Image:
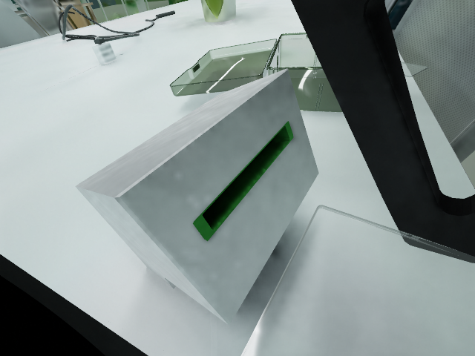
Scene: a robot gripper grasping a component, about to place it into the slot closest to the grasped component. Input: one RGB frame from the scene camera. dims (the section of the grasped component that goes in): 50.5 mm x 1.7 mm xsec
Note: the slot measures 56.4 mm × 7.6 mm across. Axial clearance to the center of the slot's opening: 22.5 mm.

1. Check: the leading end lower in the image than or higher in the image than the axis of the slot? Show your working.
Leading end at (284, 272), slot at (255, 169)
Gap along the axis ≈ 22.5 mm
Pushed straight in, it lands at (225, 249)
Its miss has a component of 83.7 px down in the image
Scale that way ≈ 2.82 px/mm
Offset = 83.7 / 2.82 = 29.7 mm
Answer: lower
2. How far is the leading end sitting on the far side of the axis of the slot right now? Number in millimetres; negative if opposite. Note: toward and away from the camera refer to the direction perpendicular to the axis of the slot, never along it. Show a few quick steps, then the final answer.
Leading end at (284, 272), slot at (255, 169)
Gap along the axis ≈ 22.5 mm
Pushed straight in, it lands at (225, 249)
Its miss has a component of 16.7 px closer to the camera
Scale that way ≈ 1.9 px/mm
Offset = 16.7 / 1.9 = 8.8 mm
Answer: -8.8
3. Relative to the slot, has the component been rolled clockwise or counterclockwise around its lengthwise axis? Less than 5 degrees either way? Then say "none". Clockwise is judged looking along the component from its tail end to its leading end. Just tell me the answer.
none
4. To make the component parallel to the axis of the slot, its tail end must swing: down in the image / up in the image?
up
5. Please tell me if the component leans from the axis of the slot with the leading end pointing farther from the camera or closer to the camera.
closer
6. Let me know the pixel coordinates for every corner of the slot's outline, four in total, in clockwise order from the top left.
(285, 125), (290, 140), (213, 231), (201, 214)
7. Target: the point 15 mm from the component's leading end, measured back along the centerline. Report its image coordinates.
(346, 306)
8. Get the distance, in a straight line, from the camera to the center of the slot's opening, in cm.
8.1 cm
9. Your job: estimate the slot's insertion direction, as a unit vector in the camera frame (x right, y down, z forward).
[-0.71, -0.03, 0.70]
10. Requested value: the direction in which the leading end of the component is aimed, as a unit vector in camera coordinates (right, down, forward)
[-0.81, -0.28, 0.52]
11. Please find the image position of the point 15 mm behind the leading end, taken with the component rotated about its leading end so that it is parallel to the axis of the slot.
(346, 296)
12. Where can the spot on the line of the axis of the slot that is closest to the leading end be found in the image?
(312, 169)
